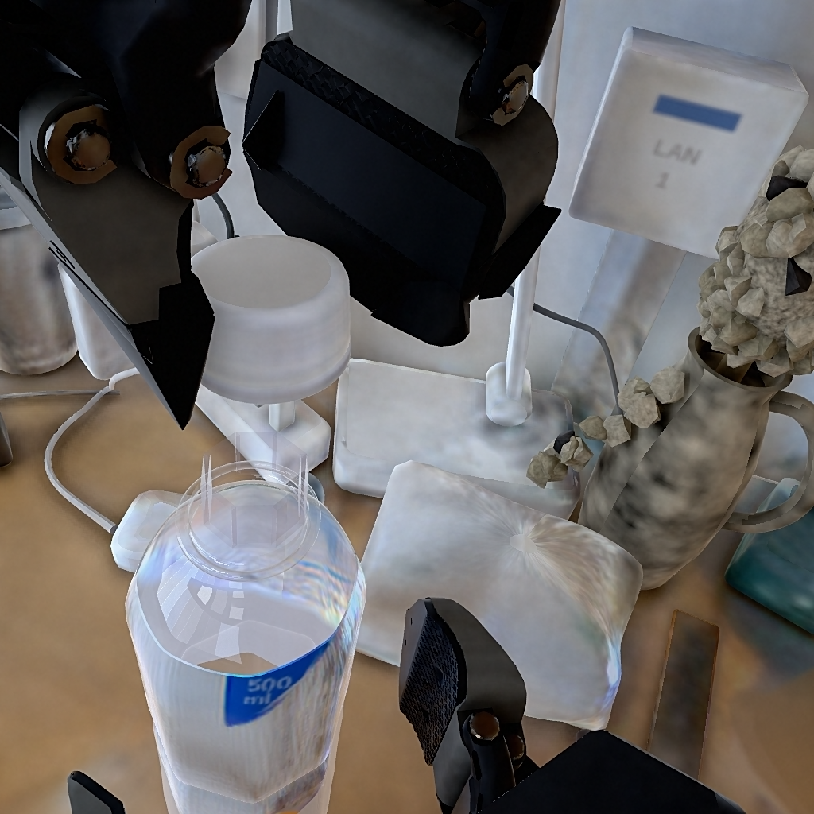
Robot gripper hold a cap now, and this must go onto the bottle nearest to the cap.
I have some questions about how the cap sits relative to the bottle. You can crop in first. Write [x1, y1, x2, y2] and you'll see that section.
[130, 280, 510, 660]
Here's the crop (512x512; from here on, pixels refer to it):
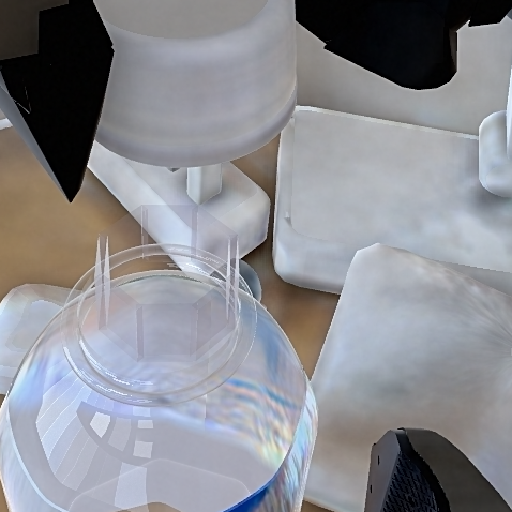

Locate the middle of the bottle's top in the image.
(168, 255)

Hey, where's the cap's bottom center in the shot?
(188, 97)

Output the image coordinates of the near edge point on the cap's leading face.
(188, 169)

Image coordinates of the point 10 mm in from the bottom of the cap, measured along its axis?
(184, 37)

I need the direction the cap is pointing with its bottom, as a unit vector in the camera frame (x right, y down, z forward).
[-0.07, 0.75, 0.66]

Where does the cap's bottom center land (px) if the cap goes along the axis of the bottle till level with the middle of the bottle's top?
(184, 263)

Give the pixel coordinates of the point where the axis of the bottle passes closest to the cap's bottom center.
(169, 88)

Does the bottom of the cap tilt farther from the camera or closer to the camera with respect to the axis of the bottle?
closer

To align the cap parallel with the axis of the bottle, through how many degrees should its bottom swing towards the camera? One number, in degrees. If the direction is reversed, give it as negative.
-2.8

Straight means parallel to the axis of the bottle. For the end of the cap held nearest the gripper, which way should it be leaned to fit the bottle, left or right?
right

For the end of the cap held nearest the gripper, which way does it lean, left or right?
left

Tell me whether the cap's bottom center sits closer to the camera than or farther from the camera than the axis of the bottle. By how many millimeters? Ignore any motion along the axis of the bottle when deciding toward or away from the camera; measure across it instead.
1.8 mm closer

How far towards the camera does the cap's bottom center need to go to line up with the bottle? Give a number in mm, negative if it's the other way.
-1.8

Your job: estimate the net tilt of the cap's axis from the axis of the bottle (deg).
5.1
